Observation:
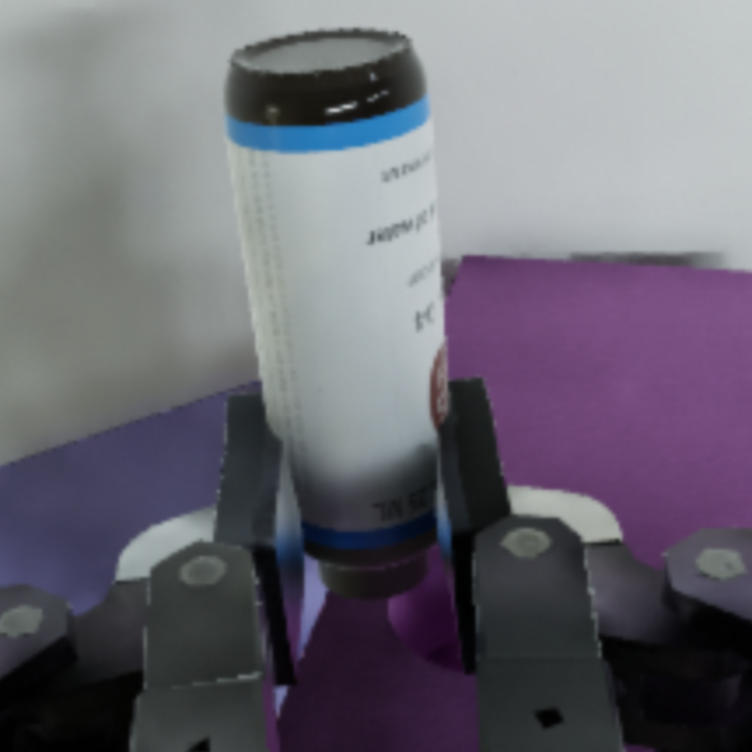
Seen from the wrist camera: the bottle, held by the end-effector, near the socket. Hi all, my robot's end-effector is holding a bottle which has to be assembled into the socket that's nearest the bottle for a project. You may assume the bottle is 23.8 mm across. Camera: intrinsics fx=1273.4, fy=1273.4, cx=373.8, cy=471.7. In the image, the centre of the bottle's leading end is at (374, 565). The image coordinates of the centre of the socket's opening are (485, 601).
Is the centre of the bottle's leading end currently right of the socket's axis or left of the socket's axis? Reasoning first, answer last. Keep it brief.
Leading end at (374, 565), socket at (485, 601)
Gap along the axis ≈ 9.0 mm
Pushed straight in, it lands at (378, 611)
Its miss has a component of 107.6 px left
Scale that way ≈ 6.86 px/mm
Offset = 107.6 / 6.86 = 15.7 mm
=> left
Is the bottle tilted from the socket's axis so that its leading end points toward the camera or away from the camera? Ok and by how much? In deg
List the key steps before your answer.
Leading end at (374, 565)
50 mm back along its center line: (339, 229)
If it were straight, that would be at (344, 249)
The difference has a component of 22.2 px away from the camera
At about 3.93 px/mm, that's 22.2 / 3.93 = 5.6 mm
Its tail end leans asin(5.6 / 50) = 6° that way, so its leading end points toward the camera
=> toward, 6°
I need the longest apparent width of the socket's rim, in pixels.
196 px
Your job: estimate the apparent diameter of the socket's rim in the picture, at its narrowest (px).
136 px
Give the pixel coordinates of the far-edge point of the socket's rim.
(478, 537)
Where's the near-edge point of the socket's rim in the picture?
(493, 673)
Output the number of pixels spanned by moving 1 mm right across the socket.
6.9
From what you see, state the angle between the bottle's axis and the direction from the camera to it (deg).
55°
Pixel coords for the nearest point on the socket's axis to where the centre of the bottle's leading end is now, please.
(484, 555)
